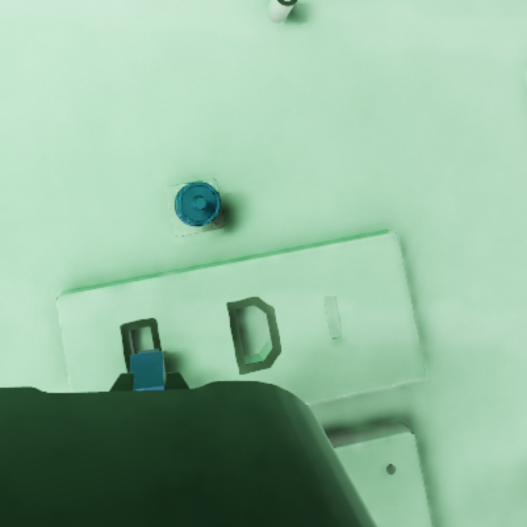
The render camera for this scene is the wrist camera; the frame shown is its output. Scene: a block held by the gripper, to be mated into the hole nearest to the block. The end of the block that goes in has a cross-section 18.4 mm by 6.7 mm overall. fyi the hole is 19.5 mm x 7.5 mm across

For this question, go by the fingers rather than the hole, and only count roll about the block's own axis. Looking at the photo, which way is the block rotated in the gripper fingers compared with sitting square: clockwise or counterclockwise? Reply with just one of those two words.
counterclockwise
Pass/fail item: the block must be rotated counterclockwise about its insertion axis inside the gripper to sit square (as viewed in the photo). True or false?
False
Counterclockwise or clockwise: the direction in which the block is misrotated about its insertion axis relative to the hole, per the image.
clockwise
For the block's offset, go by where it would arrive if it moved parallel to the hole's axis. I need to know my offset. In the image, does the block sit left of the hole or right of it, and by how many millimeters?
Right of it, 2.6 mm
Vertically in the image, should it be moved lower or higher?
Higher
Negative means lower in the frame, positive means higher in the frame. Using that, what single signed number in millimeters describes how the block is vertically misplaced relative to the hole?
-4.8 mm
